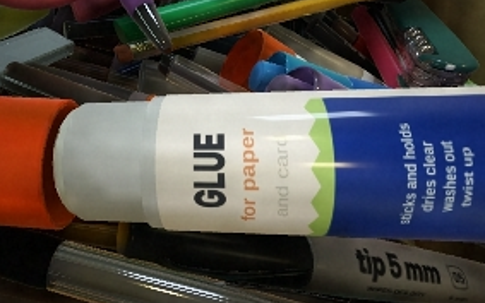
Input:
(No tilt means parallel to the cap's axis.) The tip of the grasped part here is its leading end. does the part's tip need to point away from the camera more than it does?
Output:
no

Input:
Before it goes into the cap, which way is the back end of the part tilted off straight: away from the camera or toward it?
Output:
The back end is tilted 7° toward the camera.

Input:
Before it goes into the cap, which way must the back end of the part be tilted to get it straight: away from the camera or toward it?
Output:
The back end must be tilted 7° away from the camera.

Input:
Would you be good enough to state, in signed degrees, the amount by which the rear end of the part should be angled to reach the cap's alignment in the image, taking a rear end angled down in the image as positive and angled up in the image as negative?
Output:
+3°

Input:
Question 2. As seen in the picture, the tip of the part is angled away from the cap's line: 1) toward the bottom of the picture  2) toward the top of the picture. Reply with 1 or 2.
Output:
1

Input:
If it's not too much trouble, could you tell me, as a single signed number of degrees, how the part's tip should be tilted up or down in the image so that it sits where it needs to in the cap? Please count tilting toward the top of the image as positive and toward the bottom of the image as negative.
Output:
+3°
